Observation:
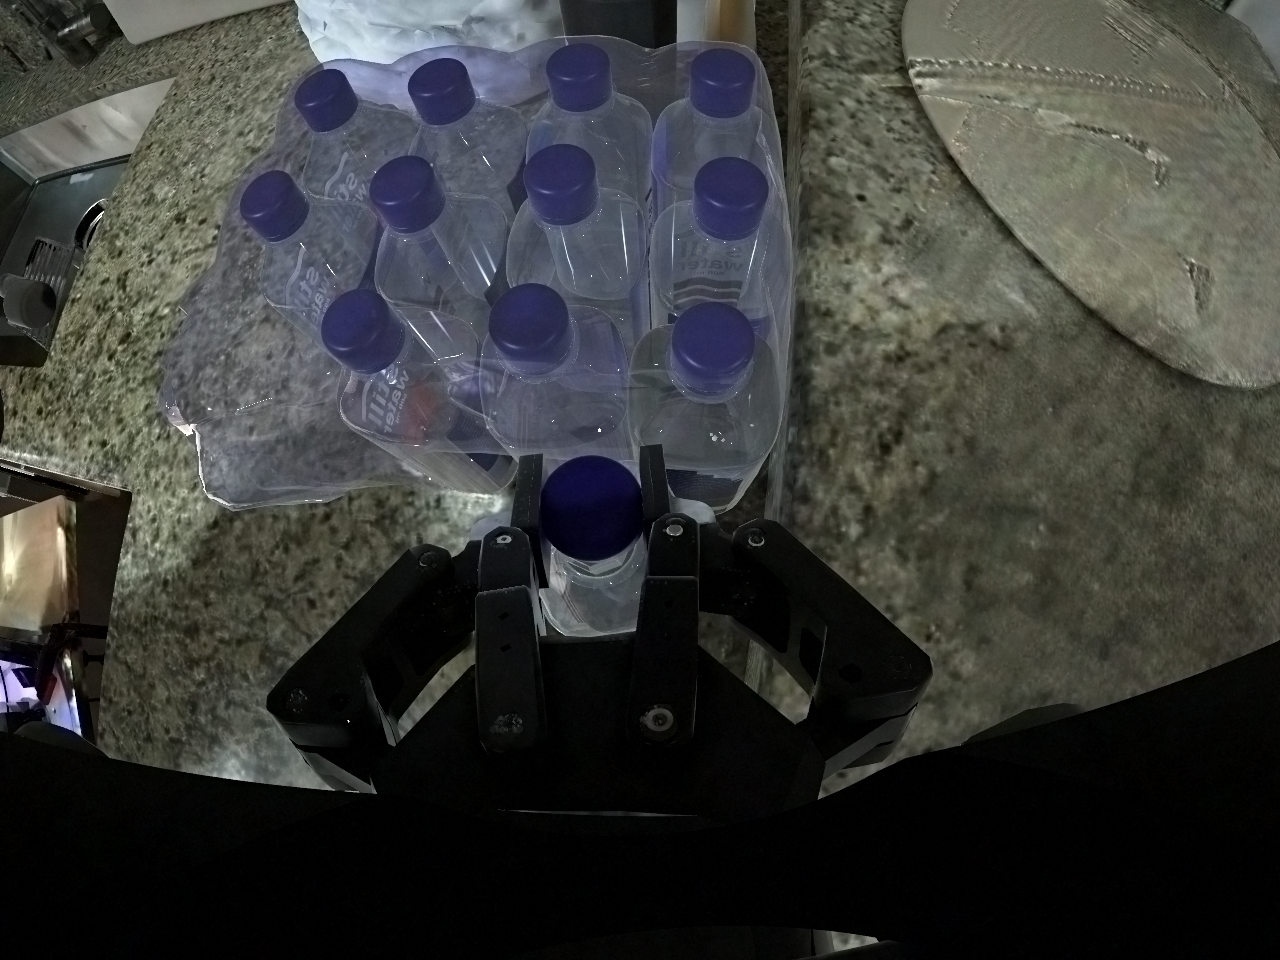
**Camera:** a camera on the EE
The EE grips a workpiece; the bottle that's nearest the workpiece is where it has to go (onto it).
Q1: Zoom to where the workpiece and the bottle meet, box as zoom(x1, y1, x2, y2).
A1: zoom(490, 410, 710, 630)
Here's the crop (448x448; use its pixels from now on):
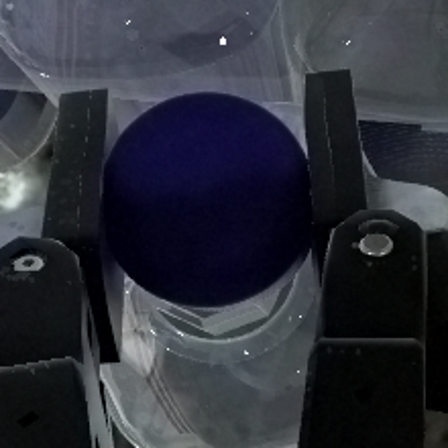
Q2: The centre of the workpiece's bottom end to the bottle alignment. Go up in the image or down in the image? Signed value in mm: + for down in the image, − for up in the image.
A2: 4.9
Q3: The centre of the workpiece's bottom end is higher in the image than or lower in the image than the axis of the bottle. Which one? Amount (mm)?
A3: Higher, 4.9 mm
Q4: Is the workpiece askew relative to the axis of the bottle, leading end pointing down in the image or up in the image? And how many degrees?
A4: Up, 3°
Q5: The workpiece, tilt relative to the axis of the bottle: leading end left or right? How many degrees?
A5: 0°
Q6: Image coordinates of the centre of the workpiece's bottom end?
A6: (218, 211)
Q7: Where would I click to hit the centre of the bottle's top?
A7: (207, 248)
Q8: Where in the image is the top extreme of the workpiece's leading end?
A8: (218, 112)
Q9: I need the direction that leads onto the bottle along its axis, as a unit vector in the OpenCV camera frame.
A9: [0.03, 0.21, 0.98]
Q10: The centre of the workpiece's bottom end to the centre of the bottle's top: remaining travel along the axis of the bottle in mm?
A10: Can't tell exactly when looking along the axis: probably 1 to 22 mm. A look from the side would settle it.
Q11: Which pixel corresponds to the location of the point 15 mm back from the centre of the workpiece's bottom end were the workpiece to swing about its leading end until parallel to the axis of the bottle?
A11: (207, 194)
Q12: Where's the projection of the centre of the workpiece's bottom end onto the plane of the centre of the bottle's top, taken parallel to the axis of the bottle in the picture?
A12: (220, 215)
